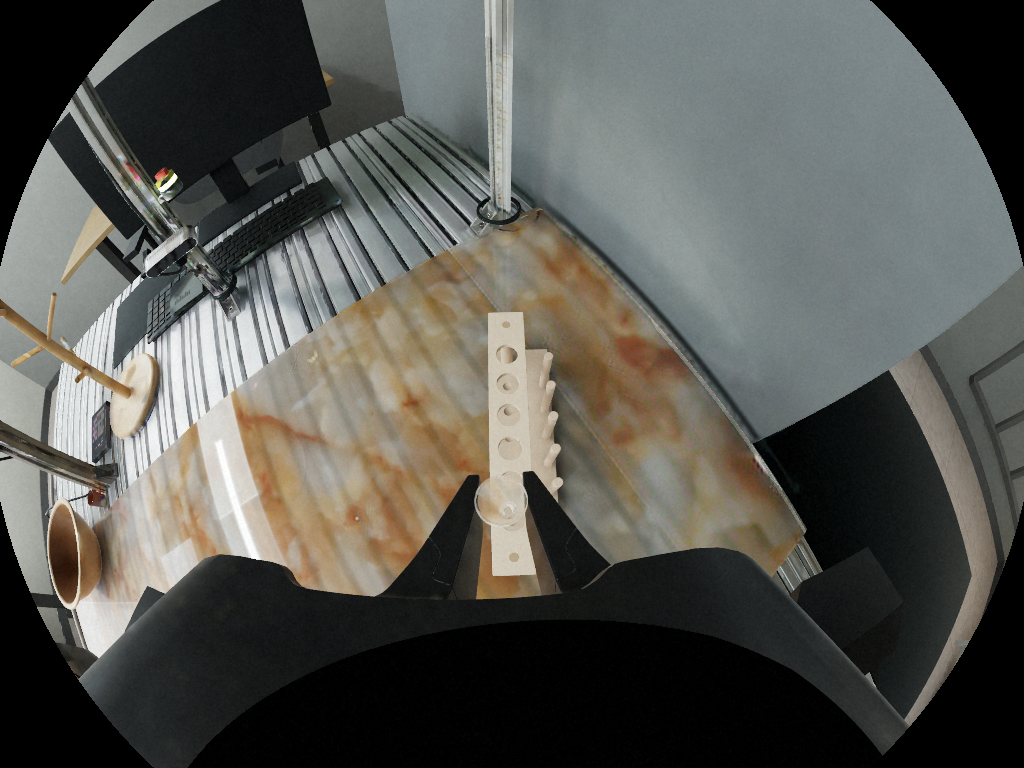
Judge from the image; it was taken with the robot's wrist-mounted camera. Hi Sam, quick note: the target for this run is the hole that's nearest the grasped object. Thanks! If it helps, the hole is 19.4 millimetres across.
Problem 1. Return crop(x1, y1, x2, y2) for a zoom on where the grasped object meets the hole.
crop(440, 470, 540, 570)
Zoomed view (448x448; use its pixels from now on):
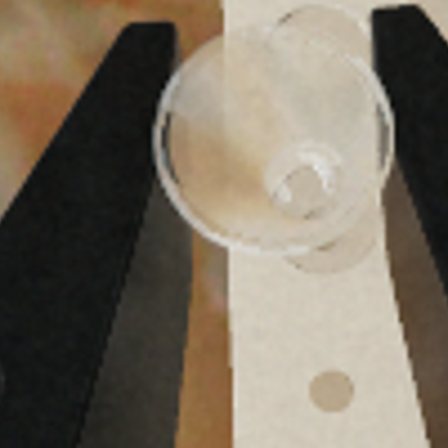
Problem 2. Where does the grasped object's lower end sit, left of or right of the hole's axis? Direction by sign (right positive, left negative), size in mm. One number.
-3.2
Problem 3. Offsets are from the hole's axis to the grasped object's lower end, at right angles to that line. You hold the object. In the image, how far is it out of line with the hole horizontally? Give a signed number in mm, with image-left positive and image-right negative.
+3.2 mm
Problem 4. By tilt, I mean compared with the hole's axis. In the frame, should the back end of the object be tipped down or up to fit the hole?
up
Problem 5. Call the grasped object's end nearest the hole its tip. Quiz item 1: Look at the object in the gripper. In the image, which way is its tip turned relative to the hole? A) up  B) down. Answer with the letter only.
A
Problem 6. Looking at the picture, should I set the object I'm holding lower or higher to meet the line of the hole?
lower
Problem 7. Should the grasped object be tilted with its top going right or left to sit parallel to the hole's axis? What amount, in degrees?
0.6° right
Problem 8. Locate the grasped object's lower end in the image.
(307, 181)
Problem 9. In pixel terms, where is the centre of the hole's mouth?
(325, 218)
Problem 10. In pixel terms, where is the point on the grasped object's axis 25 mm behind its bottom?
(305, 178)
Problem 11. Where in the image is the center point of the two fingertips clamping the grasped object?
(259, 61)
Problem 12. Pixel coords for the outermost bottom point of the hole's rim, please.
(325, 273)
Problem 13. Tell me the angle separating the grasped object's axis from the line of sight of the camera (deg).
1.2
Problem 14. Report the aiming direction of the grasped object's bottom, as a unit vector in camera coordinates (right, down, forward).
[0.00, 0.36, 0.93]
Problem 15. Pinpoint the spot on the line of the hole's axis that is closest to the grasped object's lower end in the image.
(325, 217)
